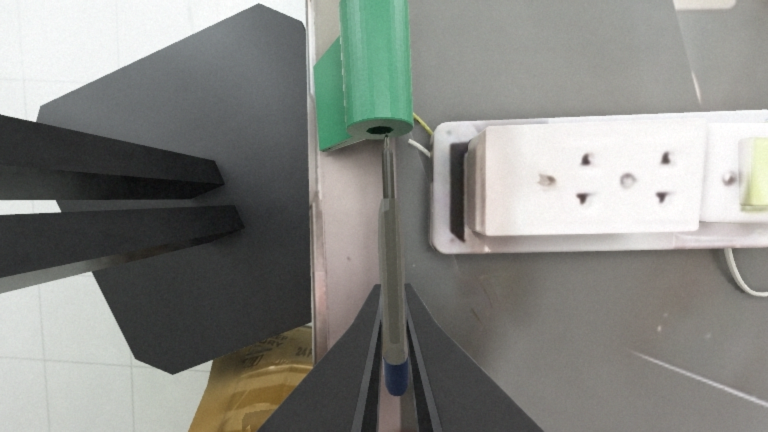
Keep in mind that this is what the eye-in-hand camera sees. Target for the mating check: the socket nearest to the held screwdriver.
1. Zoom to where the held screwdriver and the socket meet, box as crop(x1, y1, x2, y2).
crop(340, 100, 440, 200)
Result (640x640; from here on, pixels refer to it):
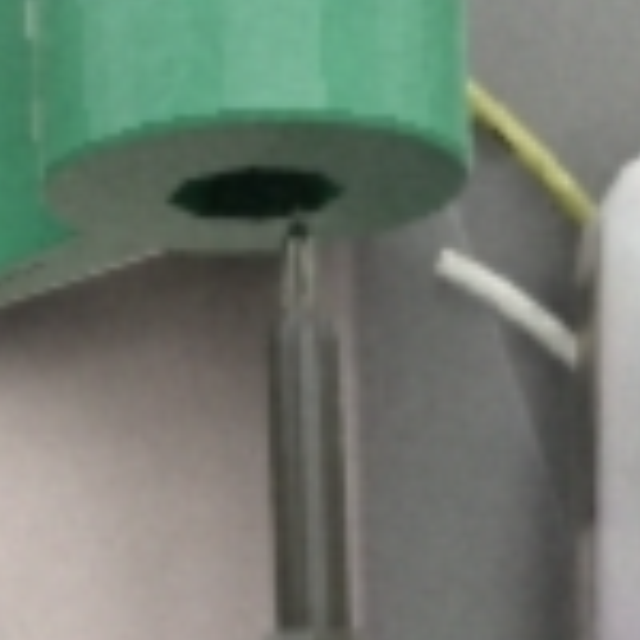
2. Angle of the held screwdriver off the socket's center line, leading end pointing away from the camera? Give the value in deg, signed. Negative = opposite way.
-0.2
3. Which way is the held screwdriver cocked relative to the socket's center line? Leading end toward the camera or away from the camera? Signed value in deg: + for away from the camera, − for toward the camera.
-0.2
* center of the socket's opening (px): (256, 195)
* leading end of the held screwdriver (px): (296, 209)
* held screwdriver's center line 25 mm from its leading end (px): (311, 561)
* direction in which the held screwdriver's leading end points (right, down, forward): [-0.04, -1.00, -0.08]
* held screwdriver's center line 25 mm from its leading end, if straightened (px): (314, 560)
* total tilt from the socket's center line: 0.6°
